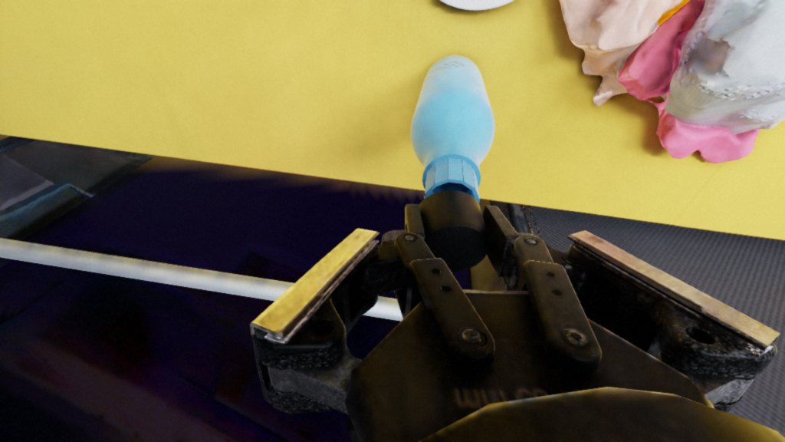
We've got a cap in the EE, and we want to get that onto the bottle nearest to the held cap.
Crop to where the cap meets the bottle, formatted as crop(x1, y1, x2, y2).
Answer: crop(380, 150, 520, 290)
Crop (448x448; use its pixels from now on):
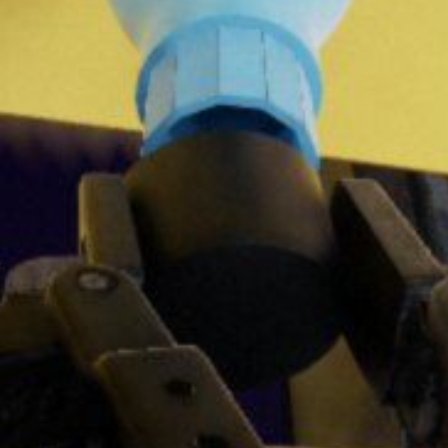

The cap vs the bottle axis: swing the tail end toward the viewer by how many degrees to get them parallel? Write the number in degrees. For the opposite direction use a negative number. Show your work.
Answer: Leading end at (215, 211)
20 mm back along its center line: (229, 293)
If it were straight, that would be at (214, 285)
The difference has a component of 8.9 px away from the viewer
At about 4.55 px/mm, that's 8.9 / 4.55 = 2.0 mm
Its tail end leans asin(2.0 / 20) = 6° that way, so its leading end points toward the viewer
Answer: +6

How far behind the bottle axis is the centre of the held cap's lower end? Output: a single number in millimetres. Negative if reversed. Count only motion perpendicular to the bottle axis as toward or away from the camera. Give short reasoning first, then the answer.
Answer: Leading end at (215, 211), bottle at (227, 171)
Gap along the axis ≈ 5.4 mm
Pushed straight on, it lands at (215, 193)
Its miss has a component of 22.4 px away from the viewer
Scale that way ≈ 4.47 px/mm
Offset = 22.4 / 4.47 = 5.0 mm
Answer: +5.0

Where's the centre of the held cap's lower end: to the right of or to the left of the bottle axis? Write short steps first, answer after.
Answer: Leading end at (215, 211), bottle at (227, 171)
Gap along the axis ≈ 5.4 mm
Pushed straight on, it lands at (215, 193)
Its miss has a component of 12.4 px to the left
Scale that way ≈ 5.62 px/mm
Offset = 12.4 / 5.62 = 2.2 mm
Answer: Left

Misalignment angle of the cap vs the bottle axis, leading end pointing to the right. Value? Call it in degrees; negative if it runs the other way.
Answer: -7

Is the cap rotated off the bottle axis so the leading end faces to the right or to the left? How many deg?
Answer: 7° left
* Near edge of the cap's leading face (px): (215, 129)
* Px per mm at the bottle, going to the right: 5.7
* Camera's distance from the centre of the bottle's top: 18.1 cm
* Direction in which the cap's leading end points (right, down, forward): [0.01, -0.69, 0.73]
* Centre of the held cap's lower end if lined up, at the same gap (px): (227, 188)
